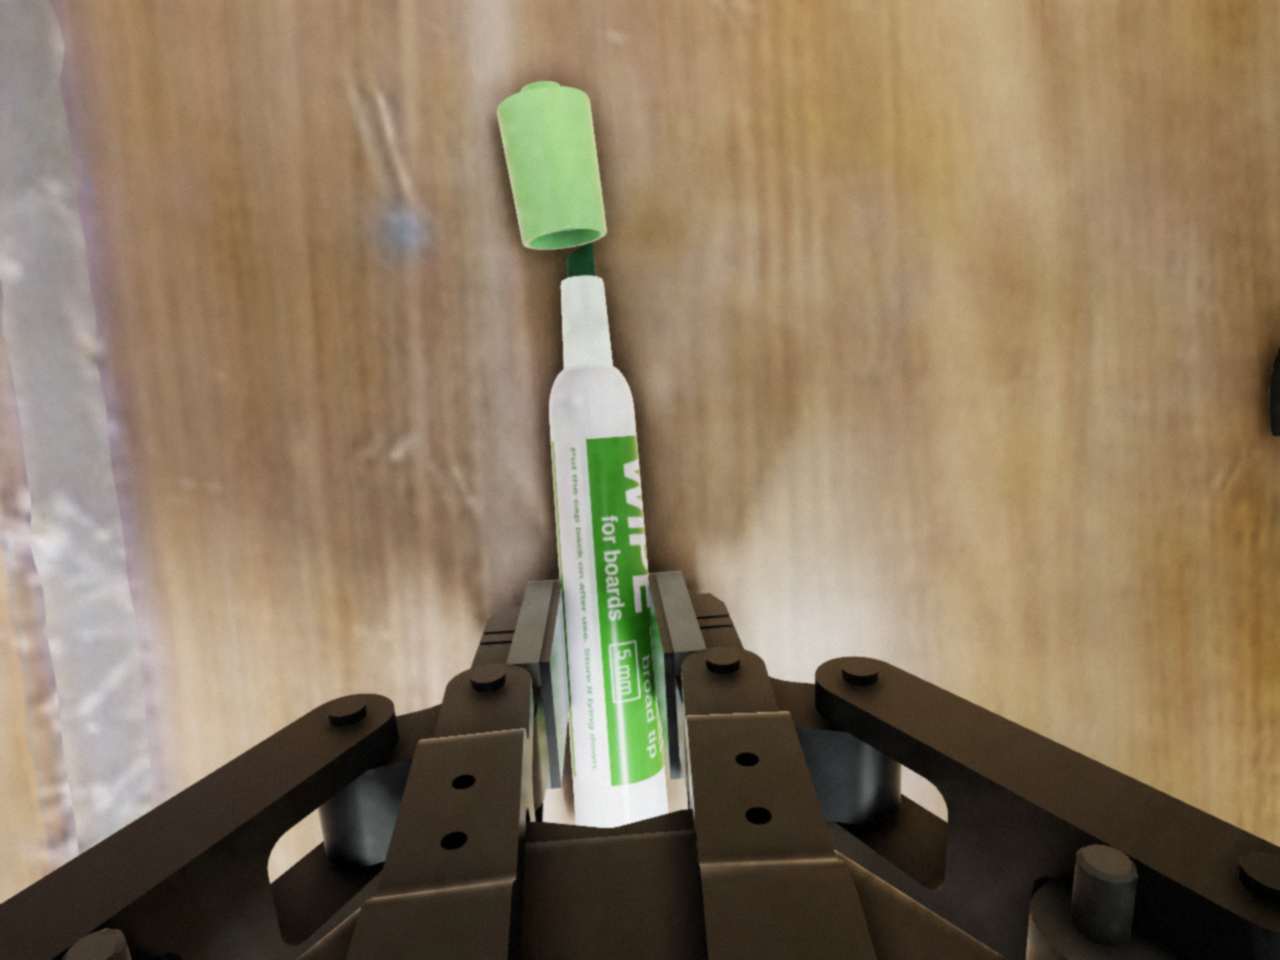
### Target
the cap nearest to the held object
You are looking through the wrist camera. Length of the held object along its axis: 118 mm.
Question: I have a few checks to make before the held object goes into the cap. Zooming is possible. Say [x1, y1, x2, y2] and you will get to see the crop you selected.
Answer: [480, 190, 700, 410]
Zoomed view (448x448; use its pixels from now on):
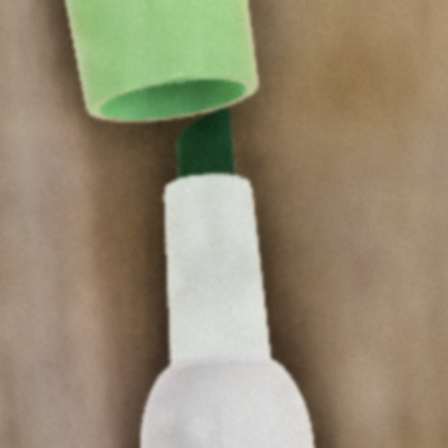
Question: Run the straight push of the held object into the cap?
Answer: Not yet. Swing the held object's rear end 5° right, pivoting on its leading end. Shift the held object 3 mm left and 2 mm toward the camera. Then slide it straight in.
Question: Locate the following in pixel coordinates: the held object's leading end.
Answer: (211, 108)
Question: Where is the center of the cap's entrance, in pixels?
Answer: (173, 99)
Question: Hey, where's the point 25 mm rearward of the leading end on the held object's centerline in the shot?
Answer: (232, 382)
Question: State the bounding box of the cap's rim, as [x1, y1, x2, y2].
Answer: [99, 79, 246, 119]
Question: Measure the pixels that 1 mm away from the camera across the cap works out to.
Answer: 2.6
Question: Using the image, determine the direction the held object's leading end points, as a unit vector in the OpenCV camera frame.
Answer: [-0.07, -1.00, -0.06]
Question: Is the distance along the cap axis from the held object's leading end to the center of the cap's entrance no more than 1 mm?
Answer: Yes
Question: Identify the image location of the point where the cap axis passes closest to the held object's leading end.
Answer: (174, 109)
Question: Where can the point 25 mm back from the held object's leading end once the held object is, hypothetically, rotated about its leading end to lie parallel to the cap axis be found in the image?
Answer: (256, 380)
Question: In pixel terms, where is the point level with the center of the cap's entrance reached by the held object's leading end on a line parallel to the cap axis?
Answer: (210, 99)
